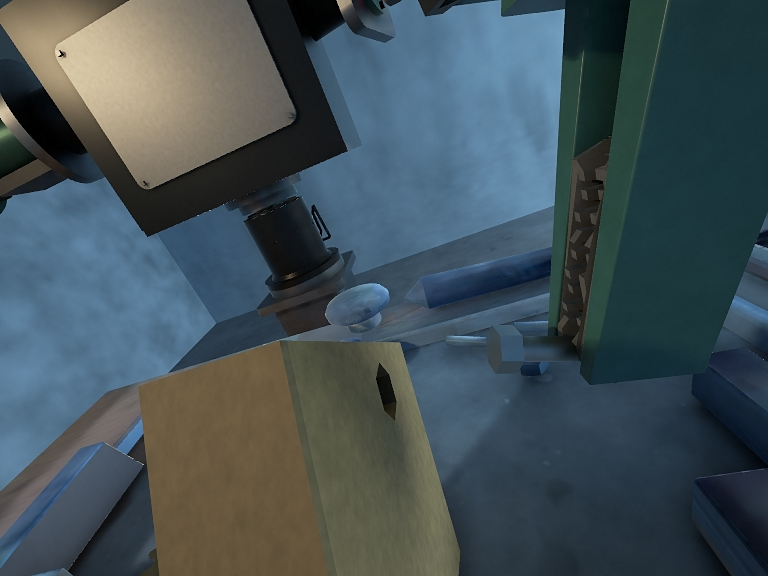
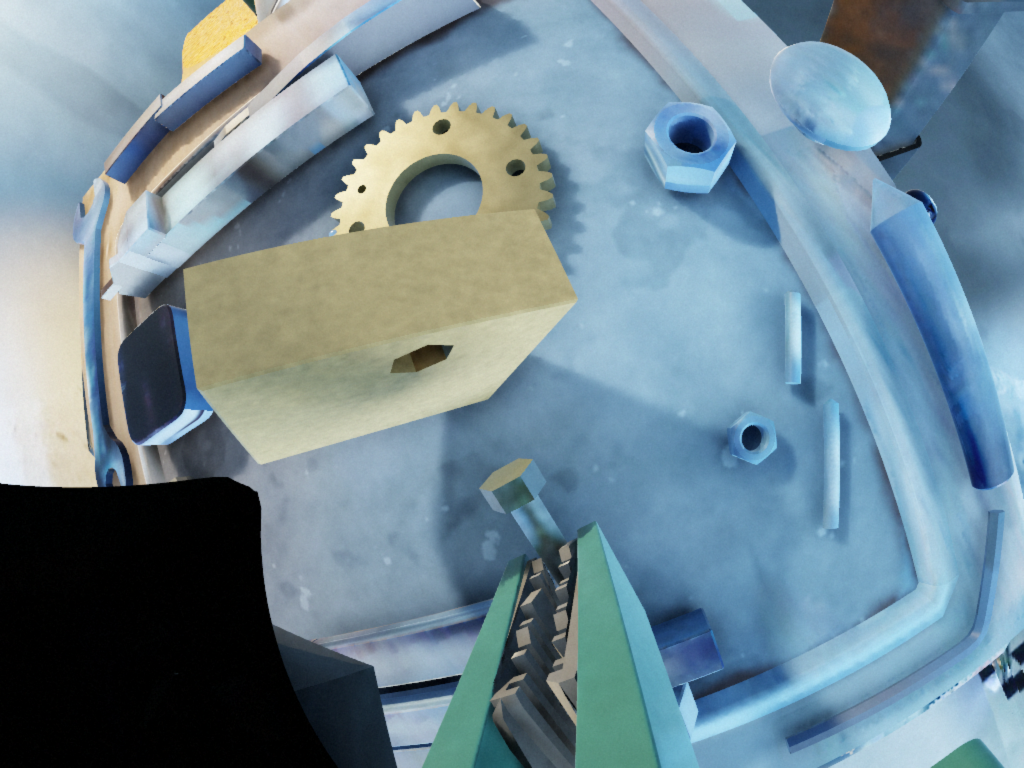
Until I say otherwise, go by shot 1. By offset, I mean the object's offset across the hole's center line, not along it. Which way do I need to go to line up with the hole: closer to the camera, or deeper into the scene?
Closer to the camera.
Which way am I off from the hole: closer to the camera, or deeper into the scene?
Deeper into the scene.
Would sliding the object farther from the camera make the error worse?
Yes
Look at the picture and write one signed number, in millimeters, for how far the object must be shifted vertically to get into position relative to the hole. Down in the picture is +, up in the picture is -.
+3 mm
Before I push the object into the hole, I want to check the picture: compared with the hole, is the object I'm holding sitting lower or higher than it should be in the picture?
higher
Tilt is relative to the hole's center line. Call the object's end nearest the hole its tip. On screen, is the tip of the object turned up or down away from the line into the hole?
up
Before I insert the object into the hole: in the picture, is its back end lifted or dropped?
Dropped
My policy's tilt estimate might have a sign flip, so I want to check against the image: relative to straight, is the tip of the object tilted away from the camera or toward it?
The tip is tilted toward the camera.
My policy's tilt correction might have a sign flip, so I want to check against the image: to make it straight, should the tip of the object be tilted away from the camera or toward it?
The tip should be tilted away from the camera.
